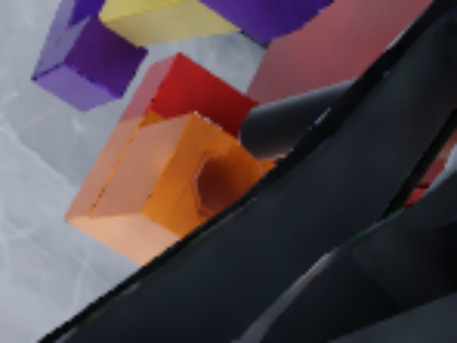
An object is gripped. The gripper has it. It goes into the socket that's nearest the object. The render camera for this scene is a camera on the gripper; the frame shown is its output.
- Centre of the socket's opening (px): [228, 184]
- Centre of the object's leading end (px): [248, 137]
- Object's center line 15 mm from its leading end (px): [305, 123]
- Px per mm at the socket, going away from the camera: 6.3
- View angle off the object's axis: 30 degrees
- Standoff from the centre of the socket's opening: 10 mm
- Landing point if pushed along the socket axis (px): [220, 144]
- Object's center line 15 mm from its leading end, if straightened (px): [298, 125]

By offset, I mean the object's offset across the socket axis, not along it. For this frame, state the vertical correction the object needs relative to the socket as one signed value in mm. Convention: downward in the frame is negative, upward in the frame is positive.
-6 mm

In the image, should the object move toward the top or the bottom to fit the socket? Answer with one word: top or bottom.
bottom

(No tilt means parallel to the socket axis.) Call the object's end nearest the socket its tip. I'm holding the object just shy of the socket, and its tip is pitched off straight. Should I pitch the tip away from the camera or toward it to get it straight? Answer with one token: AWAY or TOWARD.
AWAY

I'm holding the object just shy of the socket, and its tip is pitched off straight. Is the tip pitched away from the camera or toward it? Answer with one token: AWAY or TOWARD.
TOWARD

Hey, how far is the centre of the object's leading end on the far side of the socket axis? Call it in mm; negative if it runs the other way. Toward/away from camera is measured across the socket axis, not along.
0
